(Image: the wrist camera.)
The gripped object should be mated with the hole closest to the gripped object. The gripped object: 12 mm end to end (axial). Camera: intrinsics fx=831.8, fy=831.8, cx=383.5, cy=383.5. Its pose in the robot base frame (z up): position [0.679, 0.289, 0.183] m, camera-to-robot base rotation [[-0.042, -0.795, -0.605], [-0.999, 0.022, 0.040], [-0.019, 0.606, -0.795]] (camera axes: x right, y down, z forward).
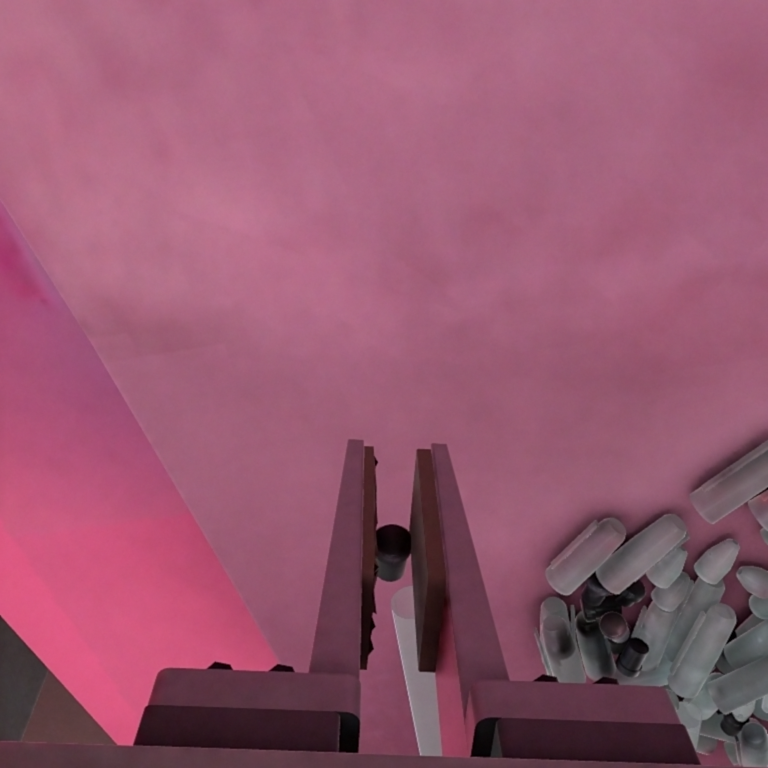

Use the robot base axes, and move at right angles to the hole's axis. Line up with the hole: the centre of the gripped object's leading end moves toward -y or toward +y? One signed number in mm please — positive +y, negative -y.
-3
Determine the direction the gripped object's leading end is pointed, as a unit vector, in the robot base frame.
[-0.98, 0.09, -0.17]
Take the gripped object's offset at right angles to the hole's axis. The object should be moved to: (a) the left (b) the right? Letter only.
b
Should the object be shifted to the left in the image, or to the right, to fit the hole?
It should be shifted to the right.
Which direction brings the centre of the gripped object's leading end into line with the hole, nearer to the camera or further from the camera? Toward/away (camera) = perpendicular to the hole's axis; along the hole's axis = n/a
nearer
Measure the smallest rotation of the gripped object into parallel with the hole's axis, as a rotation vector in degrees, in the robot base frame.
[-1, 12, 10]
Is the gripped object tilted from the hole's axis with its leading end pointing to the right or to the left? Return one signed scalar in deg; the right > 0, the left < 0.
-8
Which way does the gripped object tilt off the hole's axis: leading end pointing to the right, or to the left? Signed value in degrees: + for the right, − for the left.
-8
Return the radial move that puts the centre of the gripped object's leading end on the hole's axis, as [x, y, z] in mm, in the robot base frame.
[0.3, -3.5, 0.3]
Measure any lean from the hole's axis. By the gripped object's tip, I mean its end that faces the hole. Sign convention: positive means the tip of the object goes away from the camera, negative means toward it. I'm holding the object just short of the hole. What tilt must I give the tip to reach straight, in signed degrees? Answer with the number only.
-13
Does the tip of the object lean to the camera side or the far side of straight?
It leans to the far side, by 13°.
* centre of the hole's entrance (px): [411, 602]
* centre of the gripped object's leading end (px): [389, 567]
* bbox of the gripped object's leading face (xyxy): [373, 553, 405, 582]
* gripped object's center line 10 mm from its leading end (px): [392, 543]
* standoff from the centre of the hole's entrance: 12 mm
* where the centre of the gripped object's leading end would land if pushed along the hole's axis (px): [396, 602]
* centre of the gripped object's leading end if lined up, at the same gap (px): [405, 567]
